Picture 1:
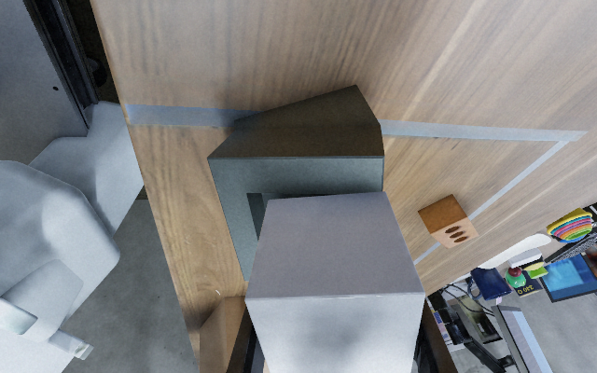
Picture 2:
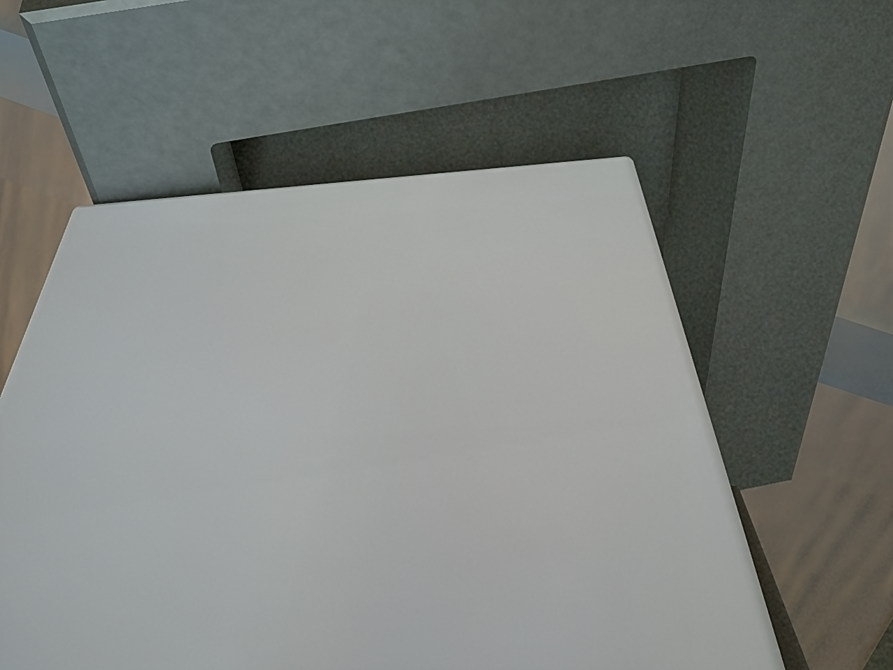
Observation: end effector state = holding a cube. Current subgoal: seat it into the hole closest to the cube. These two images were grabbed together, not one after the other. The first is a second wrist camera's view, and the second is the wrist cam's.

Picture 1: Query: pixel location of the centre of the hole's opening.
(303, 235)
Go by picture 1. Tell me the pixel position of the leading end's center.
(329, 238)
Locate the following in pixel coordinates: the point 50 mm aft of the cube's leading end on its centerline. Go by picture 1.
(334, 313)
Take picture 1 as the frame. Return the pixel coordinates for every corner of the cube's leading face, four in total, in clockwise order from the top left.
(267, 199), (385, 190), (381, 272), (284, 276)
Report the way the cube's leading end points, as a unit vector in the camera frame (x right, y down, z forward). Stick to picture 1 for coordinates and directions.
[0.05, -0.54, 0.84]
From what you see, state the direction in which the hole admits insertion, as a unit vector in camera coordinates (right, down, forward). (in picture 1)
[0.19, -0.53, 0.83]
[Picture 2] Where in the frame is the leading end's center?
(385, 374)
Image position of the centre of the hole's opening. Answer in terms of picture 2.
(499, 305)
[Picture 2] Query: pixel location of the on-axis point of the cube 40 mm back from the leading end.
(382, 637)
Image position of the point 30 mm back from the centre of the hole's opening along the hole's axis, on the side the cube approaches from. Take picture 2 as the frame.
(554, 470)
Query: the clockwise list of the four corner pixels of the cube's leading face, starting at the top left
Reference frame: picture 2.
(72, 203), (632, 152), (615, 500), (209, 532)
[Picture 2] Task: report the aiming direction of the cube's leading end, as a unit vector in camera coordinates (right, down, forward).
[-0.03, -0.69, 0.73]
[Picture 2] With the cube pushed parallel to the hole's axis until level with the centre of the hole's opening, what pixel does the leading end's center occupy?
(380, 347)
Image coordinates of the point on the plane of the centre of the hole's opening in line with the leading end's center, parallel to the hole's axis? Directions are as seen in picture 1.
(330, 232)
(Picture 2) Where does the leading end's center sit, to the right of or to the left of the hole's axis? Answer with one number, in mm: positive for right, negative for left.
-17.7
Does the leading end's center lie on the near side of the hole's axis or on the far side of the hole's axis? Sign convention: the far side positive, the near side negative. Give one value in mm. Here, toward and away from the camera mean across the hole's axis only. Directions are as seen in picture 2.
+2.0
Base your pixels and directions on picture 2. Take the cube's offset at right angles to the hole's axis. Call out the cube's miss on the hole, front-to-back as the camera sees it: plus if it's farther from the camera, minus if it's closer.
+2.0 mm
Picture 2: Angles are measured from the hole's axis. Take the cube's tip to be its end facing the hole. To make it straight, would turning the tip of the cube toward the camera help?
Yes
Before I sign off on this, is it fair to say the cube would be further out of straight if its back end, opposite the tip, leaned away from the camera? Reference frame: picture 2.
No
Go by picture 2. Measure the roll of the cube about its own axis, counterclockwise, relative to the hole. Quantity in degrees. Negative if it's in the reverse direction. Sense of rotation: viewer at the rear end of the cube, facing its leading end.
+1
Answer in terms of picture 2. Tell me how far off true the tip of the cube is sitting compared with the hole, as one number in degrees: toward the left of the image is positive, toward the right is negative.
-8°
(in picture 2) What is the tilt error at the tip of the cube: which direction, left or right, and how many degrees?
Right, 8°
